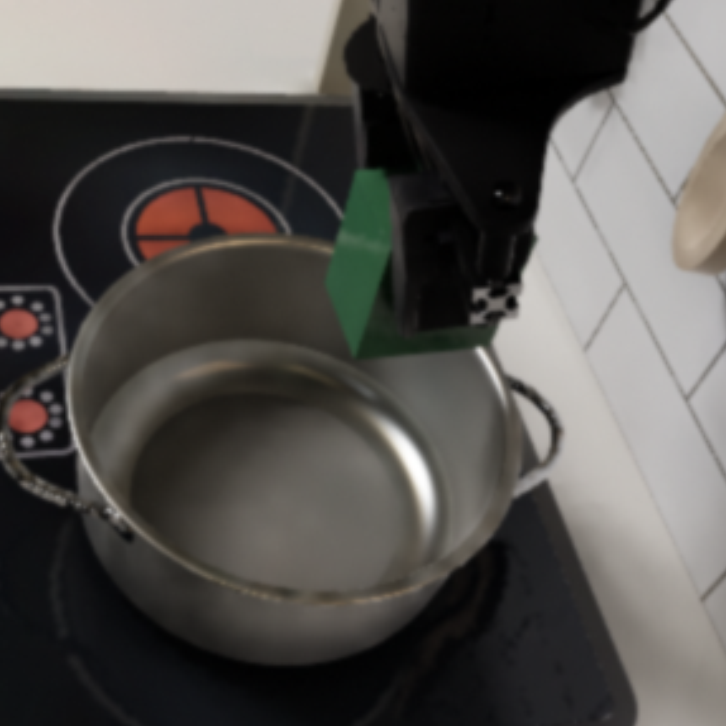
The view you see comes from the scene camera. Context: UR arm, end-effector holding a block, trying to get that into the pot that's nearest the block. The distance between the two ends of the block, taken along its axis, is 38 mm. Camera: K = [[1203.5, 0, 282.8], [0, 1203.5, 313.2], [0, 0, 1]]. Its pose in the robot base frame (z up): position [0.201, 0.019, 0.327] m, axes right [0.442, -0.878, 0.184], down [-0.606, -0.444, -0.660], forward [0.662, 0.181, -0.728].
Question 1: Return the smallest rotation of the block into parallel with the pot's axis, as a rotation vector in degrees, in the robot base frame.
[1, 0, 0]
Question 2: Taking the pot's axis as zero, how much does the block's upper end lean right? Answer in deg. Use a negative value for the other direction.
-1
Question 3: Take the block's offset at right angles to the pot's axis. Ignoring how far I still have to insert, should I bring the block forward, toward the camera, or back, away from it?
I should bring it forward.
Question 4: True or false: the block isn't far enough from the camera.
False
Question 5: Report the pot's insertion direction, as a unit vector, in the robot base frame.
[0.00, 0.00, -1.00]
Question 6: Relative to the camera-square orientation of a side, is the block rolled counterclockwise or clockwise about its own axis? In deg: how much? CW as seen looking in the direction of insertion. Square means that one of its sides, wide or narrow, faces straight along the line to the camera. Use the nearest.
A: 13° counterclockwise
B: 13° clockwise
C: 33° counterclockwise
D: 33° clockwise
C
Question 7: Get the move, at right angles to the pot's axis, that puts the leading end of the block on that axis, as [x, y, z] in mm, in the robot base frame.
[-15.5, 16.4, 0.0]
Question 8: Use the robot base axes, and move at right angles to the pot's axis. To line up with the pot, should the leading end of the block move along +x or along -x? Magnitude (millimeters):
-x, 15.5 mm
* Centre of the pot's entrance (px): [300, 394]
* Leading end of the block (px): [406, 314]
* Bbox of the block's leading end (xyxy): [324, 272, 489, 360]
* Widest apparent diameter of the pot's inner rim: 441 px
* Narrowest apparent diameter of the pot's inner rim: 340 px
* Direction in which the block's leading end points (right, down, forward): [-0.17, 0.67, 0.72]
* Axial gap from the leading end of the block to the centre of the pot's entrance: 28.7 mm
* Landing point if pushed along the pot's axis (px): [378, 385]
